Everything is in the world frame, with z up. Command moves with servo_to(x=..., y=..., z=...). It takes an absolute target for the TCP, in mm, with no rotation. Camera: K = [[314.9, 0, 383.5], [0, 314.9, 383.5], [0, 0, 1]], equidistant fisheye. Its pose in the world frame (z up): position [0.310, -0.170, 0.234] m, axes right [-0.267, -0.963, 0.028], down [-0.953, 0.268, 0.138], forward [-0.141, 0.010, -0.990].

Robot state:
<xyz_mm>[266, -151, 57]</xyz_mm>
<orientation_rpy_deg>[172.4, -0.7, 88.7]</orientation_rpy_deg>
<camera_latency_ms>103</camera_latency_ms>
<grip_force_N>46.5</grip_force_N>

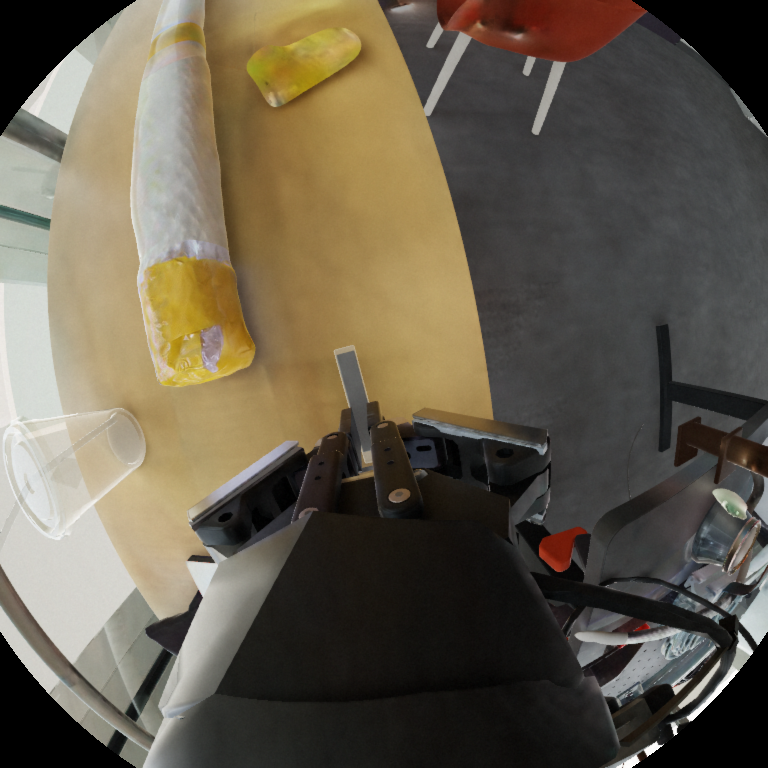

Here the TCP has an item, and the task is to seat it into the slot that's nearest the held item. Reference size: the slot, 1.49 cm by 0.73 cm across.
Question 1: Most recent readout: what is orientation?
[172.4, -0.7, 88.7]
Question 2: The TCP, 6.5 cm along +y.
servo_to(x=266, y=-86, z=57)
